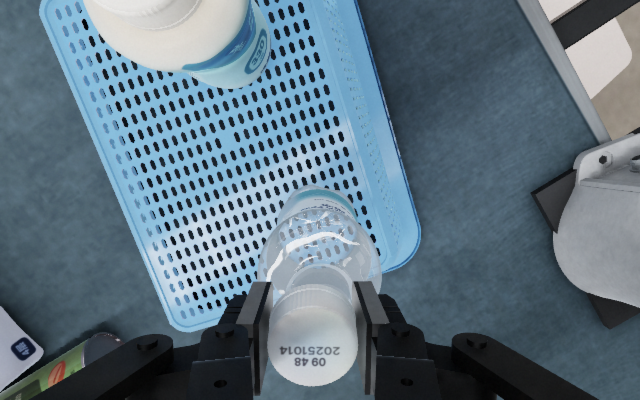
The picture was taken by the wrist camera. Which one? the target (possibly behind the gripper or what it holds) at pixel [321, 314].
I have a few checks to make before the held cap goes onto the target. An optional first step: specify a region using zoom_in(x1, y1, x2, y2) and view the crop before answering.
zoom_in(200, 230, 370, 400)
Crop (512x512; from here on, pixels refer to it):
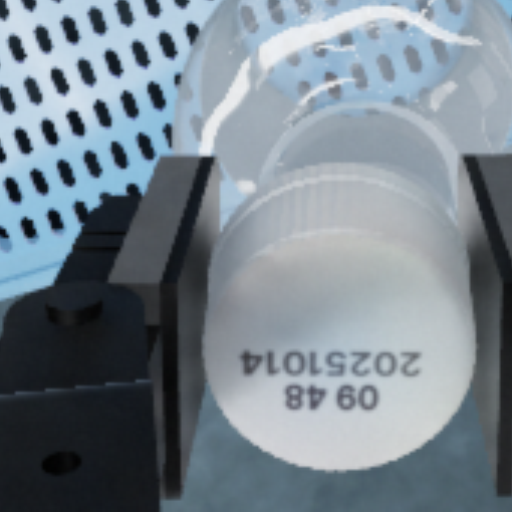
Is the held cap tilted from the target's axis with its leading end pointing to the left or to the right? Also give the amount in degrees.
0°
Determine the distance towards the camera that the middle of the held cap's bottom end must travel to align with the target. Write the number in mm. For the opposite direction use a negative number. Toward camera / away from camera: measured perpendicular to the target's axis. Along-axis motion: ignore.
-3.4
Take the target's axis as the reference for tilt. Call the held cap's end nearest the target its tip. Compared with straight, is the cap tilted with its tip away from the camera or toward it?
It's tilted with its tip toward the camera.
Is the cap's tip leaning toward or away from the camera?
It's leaning toward the camera.
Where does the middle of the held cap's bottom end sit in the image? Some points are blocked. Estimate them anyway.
(339, 282)
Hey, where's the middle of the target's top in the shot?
(365, 253)
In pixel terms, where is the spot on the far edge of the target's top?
(366, 344)
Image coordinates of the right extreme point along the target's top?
(462, 251)
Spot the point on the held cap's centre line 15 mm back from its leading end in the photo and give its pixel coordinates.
(339, 358)
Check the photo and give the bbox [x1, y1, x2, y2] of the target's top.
[267, 161, 462, 343]
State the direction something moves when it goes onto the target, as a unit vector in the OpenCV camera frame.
[-0.02, -0.18, 0.98]
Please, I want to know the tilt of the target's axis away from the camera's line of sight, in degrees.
25°
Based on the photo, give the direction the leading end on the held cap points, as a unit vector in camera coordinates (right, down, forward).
[-0.01, -0.24, 0.97]
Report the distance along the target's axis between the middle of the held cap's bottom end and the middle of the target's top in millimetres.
14.6 mm
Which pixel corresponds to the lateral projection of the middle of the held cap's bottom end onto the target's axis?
(367, 309)
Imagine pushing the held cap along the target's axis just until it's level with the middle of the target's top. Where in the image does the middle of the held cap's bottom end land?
(339, 229)
